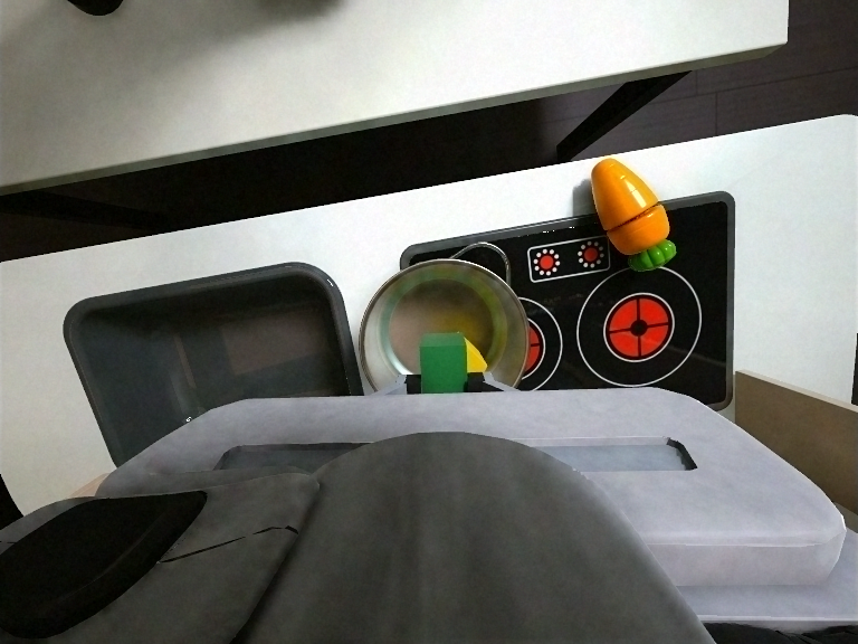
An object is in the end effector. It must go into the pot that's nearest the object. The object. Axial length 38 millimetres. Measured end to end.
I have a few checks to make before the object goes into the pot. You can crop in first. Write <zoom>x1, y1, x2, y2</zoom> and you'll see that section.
<zoom>330, 180, 610, 460</zoom>
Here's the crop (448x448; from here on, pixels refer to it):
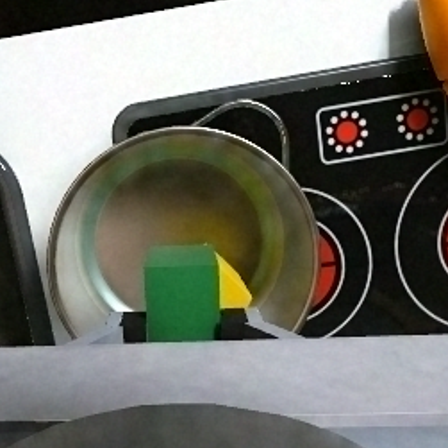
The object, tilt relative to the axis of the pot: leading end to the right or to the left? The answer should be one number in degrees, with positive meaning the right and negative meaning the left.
3
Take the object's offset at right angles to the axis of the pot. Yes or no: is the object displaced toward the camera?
No
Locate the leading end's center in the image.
(183, 288)
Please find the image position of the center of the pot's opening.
(184, 267)
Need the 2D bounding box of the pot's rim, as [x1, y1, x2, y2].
[53, 134, 314, 387]
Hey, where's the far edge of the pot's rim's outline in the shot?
(208, 386)
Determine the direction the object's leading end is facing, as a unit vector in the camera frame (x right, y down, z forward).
[0.05, -0.16, 0.99]
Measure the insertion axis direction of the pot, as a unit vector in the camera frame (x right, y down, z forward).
[-0.01, -0.18, 0.98]
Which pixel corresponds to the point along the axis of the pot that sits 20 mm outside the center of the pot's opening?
(187, 280)
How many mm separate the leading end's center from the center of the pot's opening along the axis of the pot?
Can't tell exactly from this far: about 0 to 14 mm. A closer look would settle it.
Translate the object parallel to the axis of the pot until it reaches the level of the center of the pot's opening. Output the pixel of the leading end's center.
(182, 283)
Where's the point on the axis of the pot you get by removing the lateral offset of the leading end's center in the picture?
(185, 271)
